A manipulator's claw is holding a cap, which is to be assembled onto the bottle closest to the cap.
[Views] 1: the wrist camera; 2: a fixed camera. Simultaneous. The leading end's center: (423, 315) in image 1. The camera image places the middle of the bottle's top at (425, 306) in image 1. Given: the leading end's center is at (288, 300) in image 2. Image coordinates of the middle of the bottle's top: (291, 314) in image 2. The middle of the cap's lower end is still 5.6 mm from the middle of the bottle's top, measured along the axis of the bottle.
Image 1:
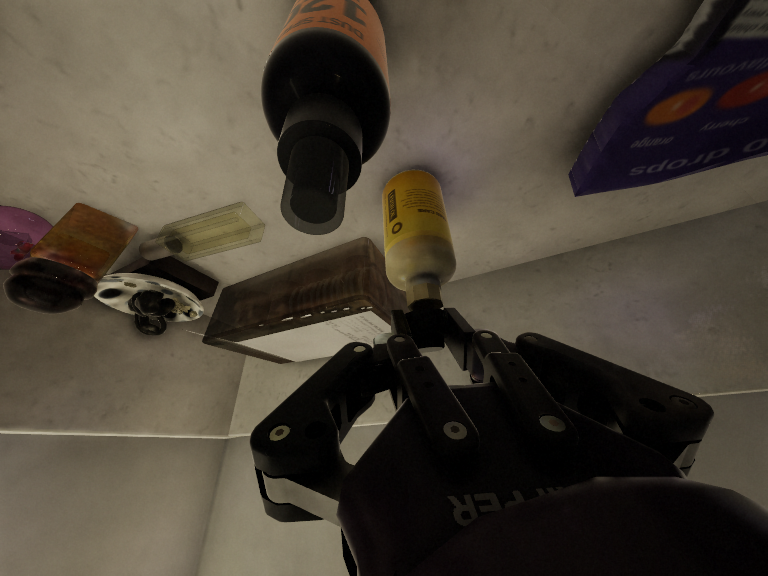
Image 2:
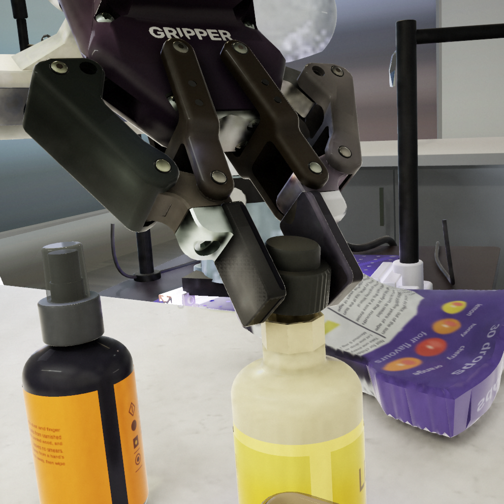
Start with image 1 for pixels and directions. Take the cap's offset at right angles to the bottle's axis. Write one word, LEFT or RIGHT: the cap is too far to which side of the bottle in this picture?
LEFT
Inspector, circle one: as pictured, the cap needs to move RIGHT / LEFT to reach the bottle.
Right
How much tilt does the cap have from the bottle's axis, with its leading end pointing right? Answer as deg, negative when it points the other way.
0
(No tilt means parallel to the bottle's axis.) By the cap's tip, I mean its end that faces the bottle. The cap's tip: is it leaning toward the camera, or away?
toward
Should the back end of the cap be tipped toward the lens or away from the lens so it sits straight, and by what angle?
Toward the lens, 9°
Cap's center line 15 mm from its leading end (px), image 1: (427, 340)
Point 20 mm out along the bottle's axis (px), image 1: (429, 337)
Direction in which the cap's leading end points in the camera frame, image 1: [-0.07, -0.92, 0.38]
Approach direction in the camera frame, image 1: [-0.04, -0.85, 0.52]
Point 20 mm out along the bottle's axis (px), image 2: (288, 258)
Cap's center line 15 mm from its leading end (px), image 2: (291, 258)
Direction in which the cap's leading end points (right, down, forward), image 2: [-0.05, 0.95, 0.30]
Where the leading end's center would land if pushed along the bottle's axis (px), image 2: (289, 316)
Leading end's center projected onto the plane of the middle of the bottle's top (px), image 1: (422, 307)
